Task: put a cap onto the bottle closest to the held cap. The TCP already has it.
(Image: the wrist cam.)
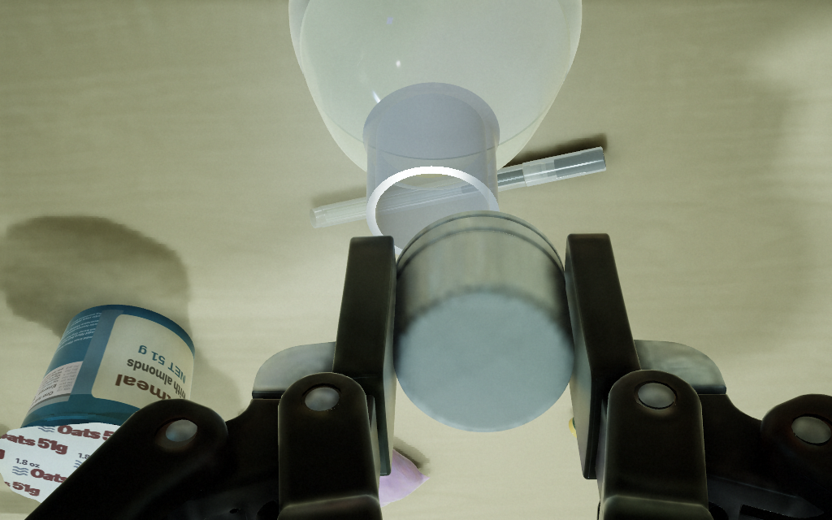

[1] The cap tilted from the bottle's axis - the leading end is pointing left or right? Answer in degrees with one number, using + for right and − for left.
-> 0
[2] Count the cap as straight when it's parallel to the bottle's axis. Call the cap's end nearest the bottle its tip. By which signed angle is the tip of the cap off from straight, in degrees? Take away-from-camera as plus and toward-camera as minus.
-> +18°
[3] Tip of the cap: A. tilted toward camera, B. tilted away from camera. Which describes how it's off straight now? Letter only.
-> B
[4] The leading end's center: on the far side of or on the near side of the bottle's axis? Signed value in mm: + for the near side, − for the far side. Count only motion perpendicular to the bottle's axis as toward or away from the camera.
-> -6.3
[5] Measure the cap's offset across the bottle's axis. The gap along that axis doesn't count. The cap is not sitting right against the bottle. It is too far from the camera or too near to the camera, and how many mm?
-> Too far from the camera, by 6.3 mm.
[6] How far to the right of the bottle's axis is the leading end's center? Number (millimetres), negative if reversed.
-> 7.9
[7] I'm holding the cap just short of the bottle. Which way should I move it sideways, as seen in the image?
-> Left.
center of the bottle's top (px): [433, 217]
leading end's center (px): [477, 285]
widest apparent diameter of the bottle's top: 134 px
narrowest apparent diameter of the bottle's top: 95 px
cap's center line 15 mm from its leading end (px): [479, 331]
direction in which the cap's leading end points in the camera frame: [0.04, -0.49, 0.87]
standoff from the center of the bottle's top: 11.5 mm
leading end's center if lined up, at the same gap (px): [432, 262]
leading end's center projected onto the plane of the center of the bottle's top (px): [475, 240]
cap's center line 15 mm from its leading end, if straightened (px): [479, 351]
